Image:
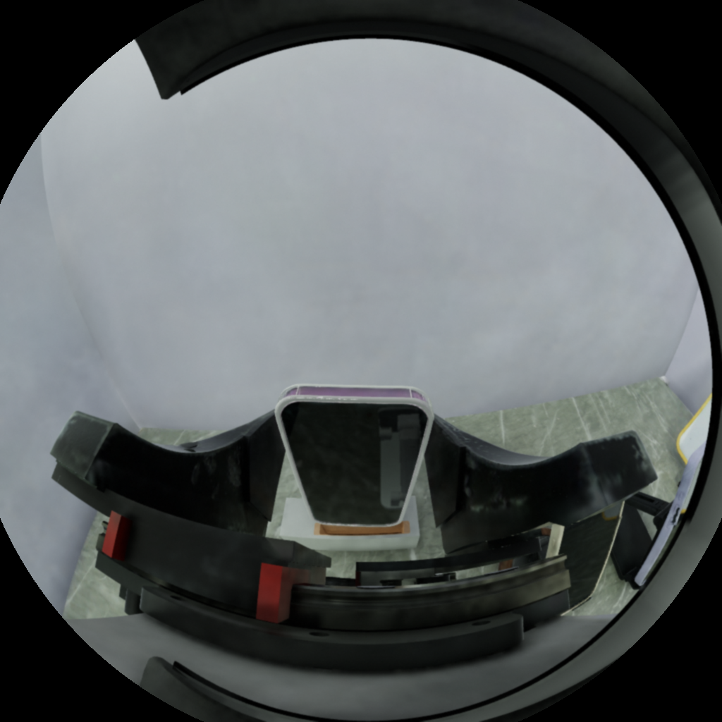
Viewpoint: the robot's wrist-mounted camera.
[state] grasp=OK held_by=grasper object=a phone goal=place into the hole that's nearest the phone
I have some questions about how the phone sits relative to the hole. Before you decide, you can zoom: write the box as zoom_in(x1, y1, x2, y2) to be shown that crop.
zoom_in(260, 370, 460, 570)
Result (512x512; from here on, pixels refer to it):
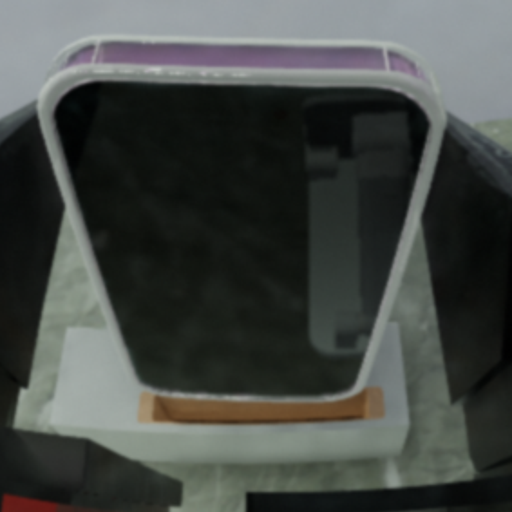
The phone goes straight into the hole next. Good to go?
Not yet. Tilt the phone's tail end 5° to the left, pivoting on its lower end. Shift the phone 2.4 mm to the right and 2.6 mm toward the viewer. Then guide it straight in.
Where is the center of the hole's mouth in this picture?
[259, 408]
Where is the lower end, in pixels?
[246, 388]
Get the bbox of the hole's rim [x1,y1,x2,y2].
[151, 389, 369, 421]
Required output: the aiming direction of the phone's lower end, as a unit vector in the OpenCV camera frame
[-0.01, 0.82, 0.57]
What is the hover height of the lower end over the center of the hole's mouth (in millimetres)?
15.9 mm
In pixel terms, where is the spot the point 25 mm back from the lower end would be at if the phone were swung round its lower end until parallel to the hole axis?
[238, 360]
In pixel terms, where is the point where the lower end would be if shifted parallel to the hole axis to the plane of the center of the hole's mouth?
[251, 403]
